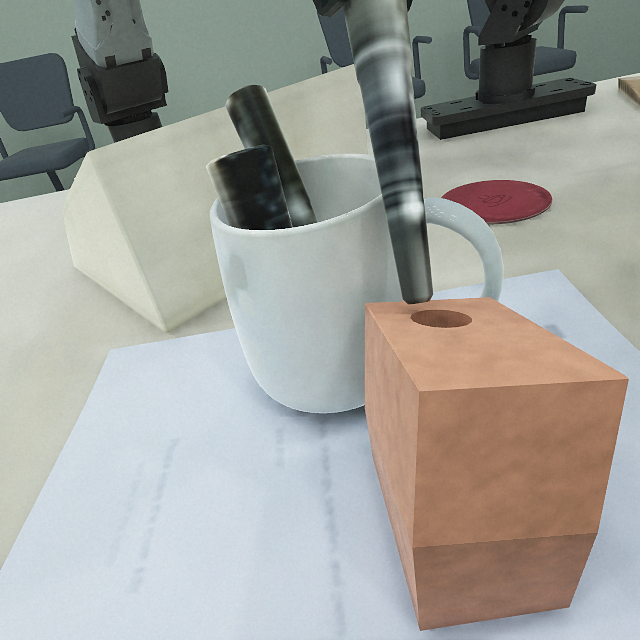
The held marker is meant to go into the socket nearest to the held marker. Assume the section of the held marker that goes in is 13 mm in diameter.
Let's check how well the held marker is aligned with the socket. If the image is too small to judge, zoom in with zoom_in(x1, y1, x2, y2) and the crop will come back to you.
zoom_in(340, 170, 560, 390)
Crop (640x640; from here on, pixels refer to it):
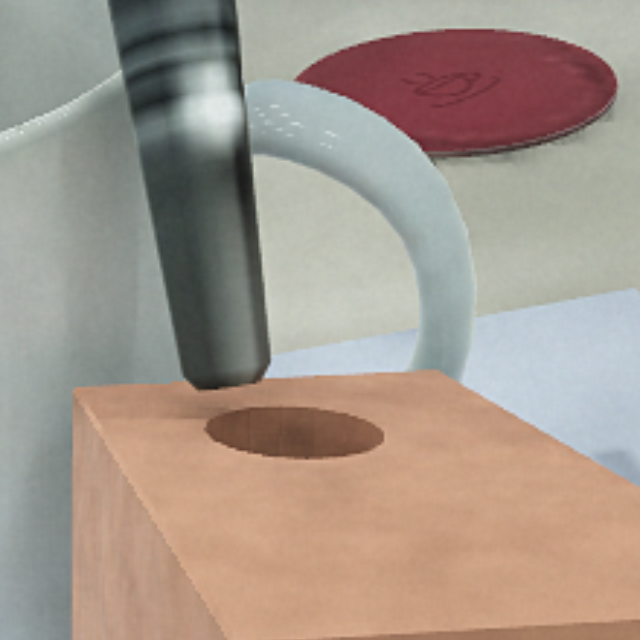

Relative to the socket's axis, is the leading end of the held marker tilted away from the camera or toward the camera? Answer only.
Toward

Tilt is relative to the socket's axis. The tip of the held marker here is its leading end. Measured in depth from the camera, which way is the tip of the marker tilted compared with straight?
Toward the camera

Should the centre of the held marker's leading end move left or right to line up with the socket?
Right
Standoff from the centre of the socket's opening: 3.9 mm
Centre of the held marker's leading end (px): (229, 386)

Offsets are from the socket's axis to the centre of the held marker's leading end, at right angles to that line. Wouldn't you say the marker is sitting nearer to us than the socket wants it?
No

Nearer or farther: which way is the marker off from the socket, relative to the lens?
Farther
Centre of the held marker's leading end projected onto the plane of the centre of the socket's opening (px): (227, 419)
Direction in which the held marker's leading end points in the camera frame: [0.16, 0.99, 0.05]
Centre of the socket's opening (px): (293, 431)
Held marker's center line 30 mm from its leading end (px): (189, 119)
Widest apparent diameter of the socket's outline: 180 px
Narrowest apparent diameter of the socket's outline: 52 px
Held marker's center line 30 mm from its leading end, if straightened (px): (240, 110)
